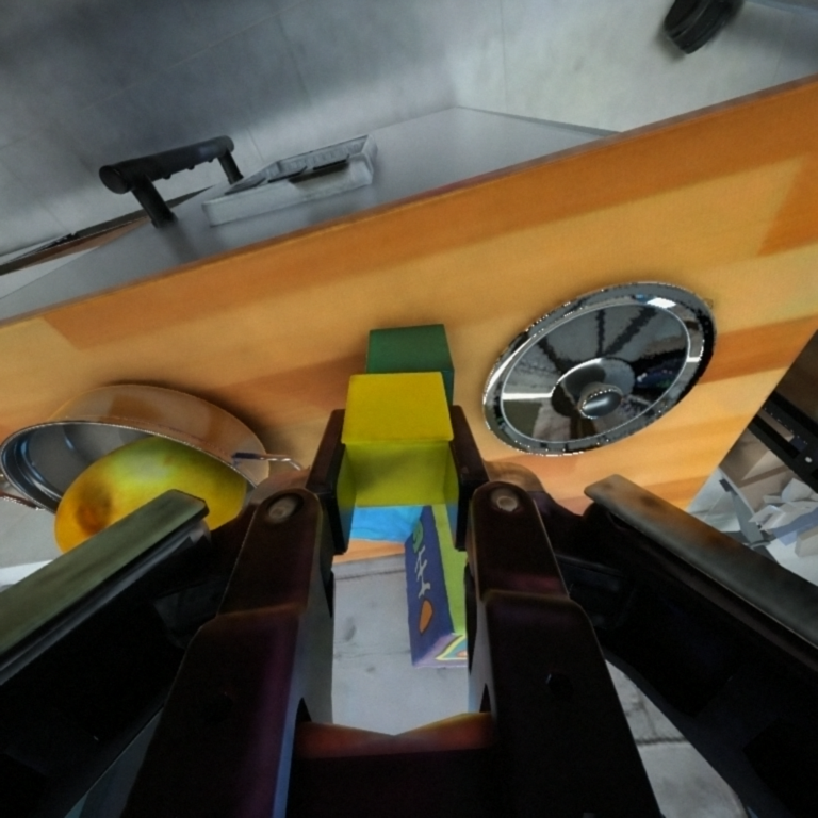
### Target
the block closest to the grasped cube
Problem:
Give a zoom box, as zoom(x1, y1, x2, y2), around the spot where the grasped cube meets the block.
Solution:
zoom(290, 300, 480, 490)
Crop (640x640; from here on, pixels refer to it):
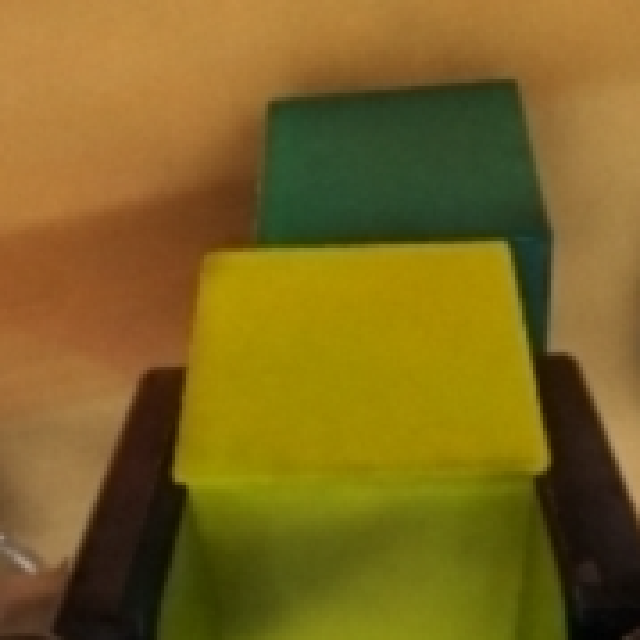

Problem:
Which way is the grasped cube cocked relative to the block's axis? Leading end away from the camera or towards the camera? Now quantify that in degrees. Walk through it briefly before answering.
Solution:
If it were straight, the grasped cube would be seen about 44° from end-on
It's seen about 43° from end-on
Its back end leans 44 - 43 = 1° towards the camera, so its leading end points away from the camera
=> 1 degree away

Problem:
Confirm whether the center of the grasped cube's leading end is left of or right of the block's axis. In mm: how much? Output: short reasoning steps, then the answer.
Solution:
Leading end at (362, 364), block at (410, 358)
Gap along the axis ≈ 1.5 mm
Pushed straight on, it lands at (362, 354)
Its miss has a component of 47.5 px left
Scale that way ≈ 9.58 px/mm
Offset = 47.5 / 9.58 = 5.0 mm
=> 5.0 mm left

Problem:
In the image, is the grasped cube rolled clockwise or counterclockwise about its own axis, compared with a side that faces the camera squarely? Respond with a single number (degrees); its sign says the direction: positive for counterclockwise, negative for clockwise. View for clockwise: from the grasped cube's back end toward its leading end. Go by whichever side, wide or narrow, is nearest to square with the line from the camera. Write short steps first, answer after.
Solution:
Across its leading end, its midline runs from (223, 369) to (501, 359)
Square to the camera, that would run from (223, 367) to (500, 361)
So it's rolled about 1° counterclockwise
=> 1

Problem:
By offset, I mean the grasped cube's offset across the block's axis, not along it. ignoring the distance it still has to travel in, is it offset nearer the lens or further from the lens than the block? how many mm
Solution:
nearer the lens, 0.9 mm

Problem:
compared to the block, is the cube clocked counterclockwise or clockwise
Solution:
clockwise

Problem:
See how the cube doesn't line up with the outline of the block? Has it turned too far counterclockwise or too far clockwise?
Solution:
clockwise
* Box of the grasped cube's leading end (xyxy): [203, 237, 509, 470]
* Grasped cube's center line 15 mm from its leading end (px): (365, 475)
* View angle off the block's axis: 44 degrees
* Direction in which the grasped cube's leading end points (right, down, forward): [-0.04, -0.68, 0.73]
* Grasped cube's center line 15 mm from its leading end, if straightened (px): (366, 476)
